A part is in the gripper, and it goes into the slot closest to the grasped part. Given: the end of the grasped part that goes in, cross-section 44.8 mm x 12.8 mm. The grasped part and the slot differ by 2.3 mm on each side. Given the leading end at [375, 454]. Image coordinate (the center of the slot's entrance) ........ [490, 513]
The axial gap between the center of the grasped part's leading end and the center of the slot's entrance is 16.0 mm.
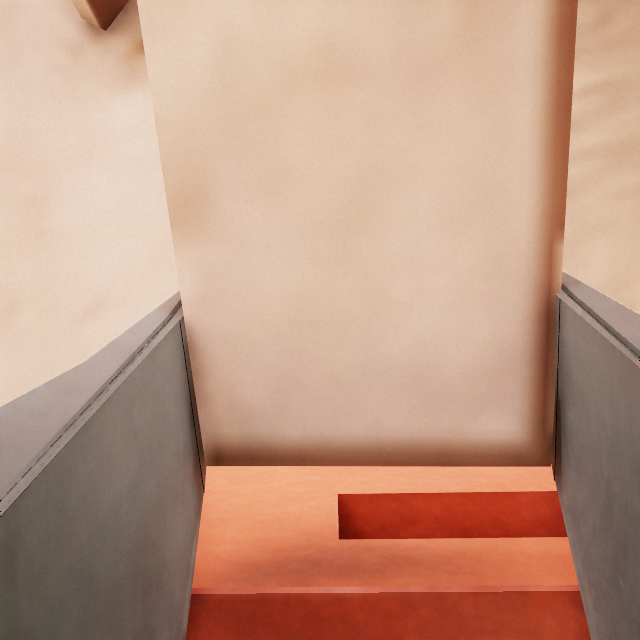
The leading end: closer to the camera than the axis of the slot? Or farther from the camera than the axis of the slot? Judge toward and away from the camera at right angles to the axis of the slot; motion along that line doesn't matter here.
closer
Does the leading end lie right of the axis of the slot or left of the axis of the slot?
left
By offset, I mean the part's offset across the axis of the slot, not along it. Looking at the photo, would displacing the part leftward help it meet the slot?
No
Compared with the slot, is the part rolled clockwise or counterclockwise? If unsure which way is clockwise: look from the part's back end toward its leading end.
clockwise
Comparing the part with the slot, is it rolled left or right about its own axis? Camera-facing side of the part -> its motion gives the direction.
left
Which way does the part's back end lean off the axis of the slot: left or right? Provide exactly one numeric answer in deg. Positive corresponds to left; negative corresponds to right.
1
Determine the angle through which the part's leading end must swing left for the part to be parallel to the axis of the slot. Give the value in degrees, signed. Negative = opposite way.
1
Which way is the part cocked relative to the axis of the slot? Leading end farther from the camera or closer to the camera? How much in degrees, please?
closer, 1°
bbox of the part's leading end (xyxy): [206, 436, 551, 473]
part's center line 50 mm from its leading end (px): [360, 69]
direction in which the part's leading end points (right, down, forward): [0.05, 0.99, 0.12]
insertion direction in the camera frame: [0.03, 0.99, 0.14]
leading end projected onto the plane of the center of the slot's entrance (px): [376, 565]
